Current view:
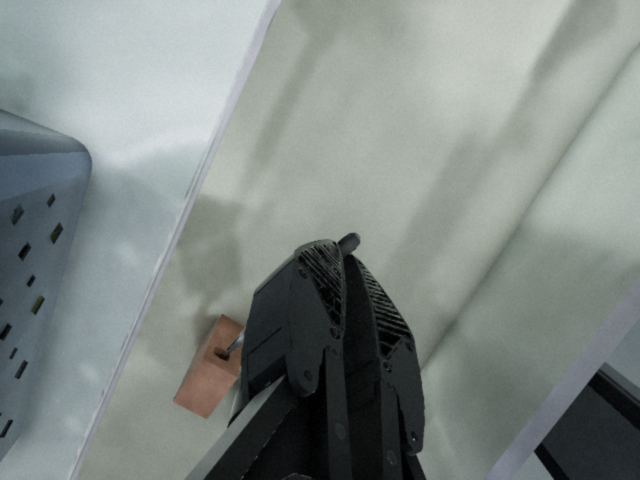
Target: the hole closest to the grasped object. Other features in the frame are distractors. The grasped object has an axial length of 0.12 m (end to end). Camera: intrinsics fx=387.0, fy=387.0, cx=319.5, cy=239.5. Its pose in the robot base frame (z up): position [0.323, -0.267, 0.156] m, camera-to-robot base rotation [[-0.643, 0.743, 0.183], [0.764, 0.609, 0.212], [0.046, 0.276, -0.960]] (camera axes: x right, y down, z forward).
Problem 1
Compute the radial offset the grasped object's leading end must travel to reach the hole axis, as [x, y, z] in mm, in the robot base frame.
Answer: [0.1, -1.5, -0.7]
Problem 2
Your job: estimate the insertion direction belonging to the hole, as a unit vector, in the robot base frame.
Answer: [1.00, 0.09, 0.00]
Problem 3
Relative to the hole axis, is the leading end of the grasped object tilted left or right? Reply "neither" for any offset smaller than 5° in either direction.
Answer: Left
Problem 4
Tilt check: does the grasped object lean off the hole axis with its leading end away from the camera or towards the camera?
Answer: Away
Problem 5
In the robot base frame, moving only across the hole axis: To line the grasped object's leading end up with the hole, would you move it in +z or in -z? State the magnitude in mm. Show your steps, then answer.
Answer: Move right ≈ -1.6 mm, along [-0.08, 0.98, 0.17]
Move away from the camera ≈ 0.4 mm, along [-0.01, 0.17, -0.99]
z: -1.6 × 0.17 + 0.4 × -0.99 = -0.7 mm
=> 0.7 mm -z
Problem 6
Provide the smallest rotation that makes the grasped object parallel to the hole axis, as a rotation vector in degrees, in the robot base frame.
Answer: [1, -16, 7]
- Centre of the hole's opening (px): [221, 353]
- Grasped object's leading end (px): [225, 352]
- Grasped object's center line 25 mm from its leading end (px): [248, 332]
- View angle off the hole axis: 57°
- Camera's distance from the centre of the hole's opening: 26.5 cm
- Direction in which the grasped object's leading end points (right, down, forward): [-0.66, 0.61, 0.44]
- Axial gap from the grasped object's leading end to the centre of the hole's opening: 2.5 mm
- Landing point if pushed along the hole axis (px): [223, 355]
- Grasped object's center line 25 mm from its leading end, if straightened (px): [246, 323]
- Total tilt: 18°
